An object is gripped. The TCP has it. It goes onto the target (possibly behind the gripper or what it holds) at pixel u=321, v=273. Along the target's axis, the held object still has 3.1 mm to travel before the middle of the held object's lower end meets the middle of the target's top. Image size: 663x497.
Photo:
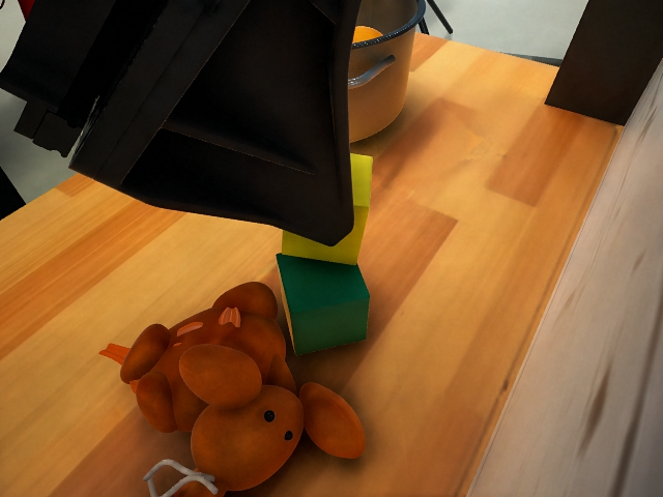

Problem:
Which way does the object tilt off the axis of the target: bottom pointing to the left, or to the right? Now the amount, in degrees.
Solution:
7° left
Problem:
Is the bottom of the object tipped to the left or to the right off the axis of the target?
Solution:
Left
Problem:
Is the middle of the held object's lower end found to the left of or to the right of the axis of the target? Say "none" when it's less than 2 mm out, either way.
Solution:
none
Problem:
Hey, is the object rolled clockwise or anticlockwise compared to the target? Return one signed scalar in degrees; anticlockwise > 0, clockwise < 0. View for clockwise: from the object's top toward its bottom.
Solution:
-20
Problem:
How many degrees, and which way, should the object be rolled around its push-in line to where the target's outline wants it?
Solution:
20° counterclockwise.
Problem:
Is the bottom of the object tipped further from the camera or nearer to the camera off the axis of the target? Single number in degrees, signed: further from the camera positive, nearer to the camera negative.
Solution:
-1
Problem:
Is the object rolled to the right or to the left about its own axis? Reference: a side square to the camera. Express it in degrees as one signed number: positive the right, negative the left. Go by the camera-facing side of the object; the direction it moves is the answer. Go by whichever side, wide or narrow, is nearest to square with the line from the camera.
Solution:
-1
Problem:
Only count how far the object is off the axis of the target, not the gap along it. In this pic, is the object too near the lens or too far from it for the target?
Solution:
Too far
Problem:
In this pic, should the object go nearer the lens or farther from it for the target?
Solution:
Nearer
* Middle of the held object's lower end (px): [323, 233]
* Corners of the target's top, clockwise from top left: [274, 252], [348, 238], [371, 296], [289, 314]
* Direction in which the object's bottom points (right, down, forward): [-0.11, 0.68, 0.72]
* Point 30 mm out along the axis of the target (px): [318, 214]
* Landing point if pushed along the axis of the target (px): [323, 238]
